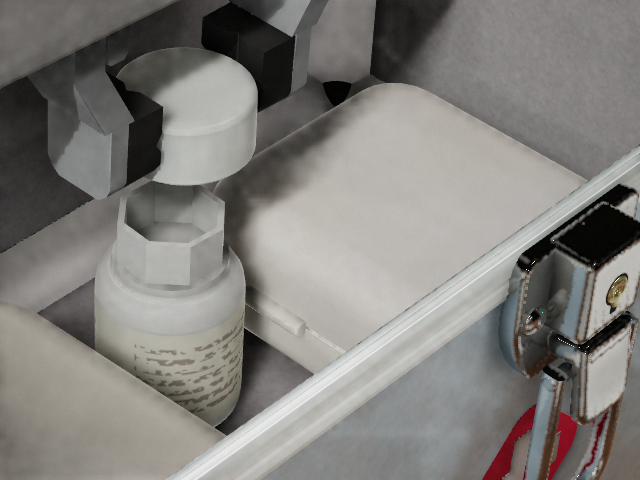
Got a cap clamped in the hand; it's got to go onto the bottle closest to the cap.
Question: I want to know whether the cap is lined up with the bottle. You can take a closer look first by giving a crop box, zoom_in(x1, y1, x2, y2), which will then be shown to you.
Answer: zoom_in(30, 50, 310, 330)
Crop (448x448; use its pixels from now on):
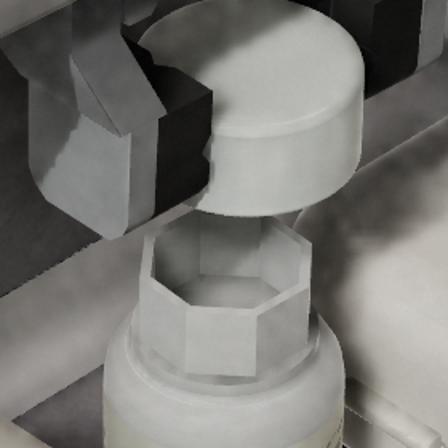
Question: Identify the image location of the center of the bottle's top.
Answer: [226, 260]
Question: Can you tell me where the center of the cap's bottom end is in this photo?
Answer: [246, 147]
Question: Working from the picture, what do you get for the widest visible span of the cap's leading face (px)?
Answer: 229 px
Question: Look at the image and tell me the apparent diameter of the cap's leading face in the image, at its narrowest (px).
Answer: 137 px
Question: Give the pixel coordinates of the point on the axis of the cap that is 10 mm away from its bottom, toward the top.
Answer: [247, 85]
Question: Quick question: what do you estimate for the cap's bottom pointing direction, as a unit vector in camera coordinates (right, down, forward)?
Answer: [-0.05, 0.77, 0.63]
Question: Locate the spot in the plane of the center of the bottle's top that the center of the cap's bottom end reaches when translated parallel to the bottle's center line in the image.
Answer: [243, 285]
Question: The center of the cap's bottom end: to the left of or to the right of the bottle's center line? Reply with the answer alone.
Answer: right
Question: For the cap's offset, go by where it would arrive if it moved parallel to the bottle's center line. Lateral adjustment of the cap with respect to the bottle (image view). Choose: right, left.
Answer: Left
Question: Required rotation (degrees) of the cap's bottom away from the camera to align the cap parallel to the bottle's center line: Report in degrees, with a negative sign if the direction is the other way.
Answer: 0
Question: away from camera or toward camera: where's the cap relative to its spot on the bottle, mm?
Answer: toward camera, 5.2 mm
